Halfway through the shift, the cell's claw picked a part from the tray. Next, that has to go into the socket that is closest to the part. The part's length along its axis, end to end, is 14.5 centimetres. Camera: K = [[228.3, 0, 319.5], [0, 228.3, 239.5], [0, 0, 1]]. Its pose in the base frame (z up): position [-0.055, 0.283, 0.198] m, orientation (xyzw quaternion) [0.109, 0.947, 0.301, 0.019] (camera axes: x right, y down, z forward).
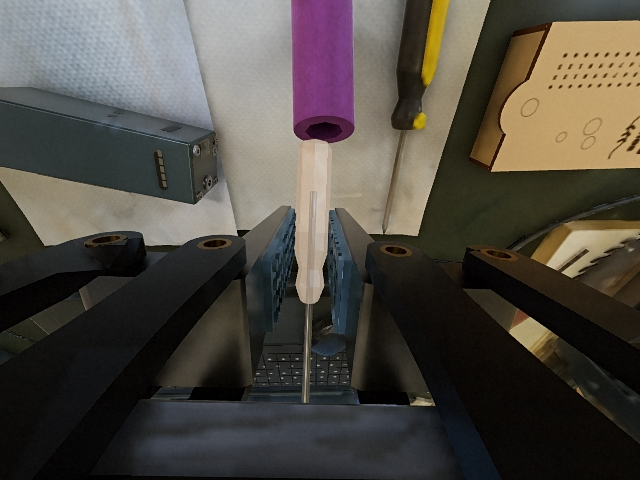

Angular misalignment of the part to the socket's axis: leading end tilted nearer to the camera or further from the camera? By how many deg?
1° further
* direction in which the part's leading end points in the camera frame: [0.04, -1.00, 0.01]
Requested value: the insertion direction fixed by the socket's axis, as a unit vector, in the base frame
[-0.18, -0.81, -0.56]
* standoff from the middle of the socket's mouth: 0.0075 m
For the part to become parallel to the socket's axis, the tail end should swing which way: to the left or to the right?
right
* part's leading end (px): (315, 145)
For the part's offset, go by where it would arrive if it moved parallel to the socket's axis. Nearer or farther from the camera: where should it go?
farther
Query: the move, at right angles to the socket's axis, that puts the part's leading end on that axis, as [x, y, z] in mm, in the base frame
[-3.9, 2.3, -2.1]
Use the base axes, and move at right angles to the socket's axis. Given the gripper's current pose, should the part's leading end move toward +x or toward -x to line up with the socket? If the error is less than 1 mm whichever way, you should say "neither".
-x
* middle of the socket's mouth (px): (323, 131)
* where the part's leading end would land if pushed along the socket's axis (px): (315, 129)
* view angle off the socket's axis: 65°
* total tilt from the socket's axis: 4°
